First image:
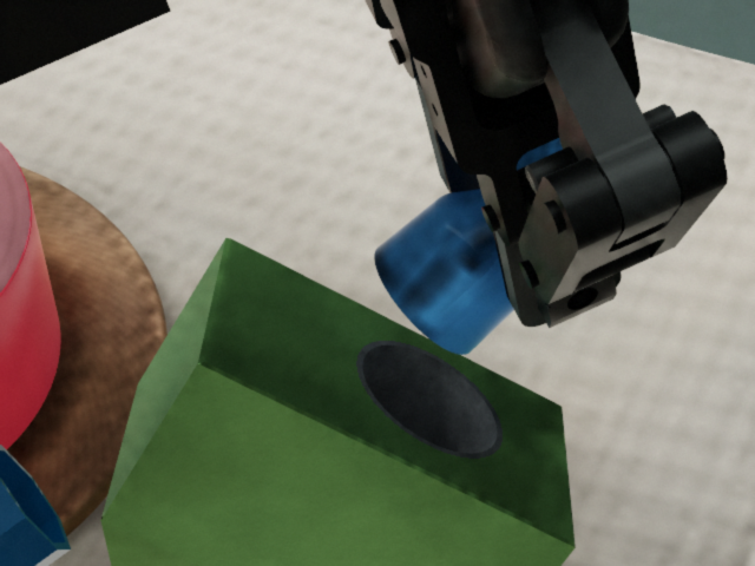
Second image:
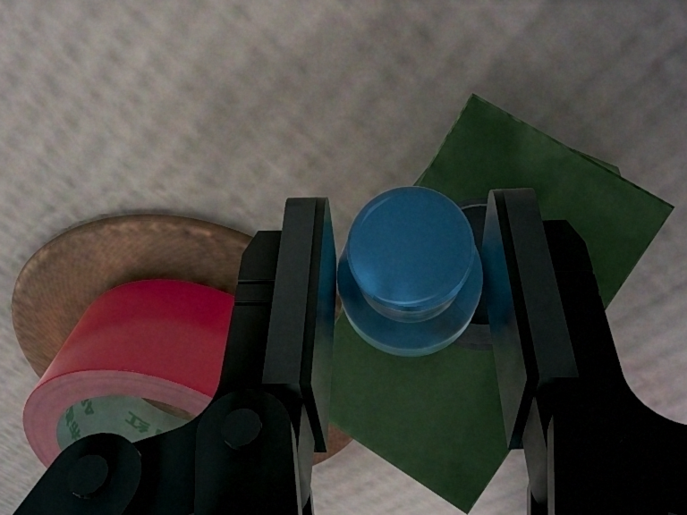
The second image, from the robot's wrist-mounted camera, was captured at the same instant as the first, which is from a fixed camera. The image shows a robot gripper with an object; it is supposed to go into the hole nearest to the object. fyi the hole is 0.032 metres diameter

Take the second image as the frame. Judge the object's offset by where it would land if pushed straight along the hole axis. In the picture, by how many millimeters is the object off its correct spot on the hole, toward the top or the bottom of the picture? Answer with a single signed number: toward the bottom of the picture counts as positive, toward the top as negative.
+2.0 mm

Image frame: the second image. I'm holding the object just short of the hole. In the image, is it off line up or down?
down

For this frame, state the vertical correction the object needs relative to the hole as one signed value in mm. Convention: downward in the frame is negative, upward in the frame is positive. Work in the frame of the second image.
+2.0 mm

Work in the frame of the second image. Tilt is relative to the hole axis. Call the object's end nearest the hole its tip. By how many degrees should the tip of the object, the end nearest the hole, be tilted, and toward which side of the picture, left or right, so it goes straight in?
6.1° to the right

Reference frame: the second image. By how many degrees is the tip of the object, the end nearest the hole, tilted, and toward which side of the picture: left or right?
6.1° to the left

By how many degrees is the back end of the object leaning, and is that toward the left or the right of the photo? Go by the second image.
6.1°, toward the right.

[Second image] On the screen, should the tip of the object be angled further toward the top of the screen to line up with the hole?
Yes

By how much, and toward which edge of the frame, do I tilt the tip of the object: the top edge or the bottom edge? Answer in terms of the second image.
13.7° toward the top edge

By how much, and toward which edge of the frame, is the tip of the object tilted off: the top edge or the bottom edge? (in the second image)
13.7° toward the bottom edge

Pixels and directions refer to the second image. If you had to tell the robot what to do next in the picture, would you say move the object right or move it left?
I'd say move it right.

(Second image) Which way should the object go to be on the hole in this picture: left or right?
right

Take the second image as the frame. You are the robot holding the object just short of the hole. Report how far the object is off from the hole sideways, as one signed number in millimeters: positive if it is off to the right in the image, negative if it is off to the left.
-15.3 mm
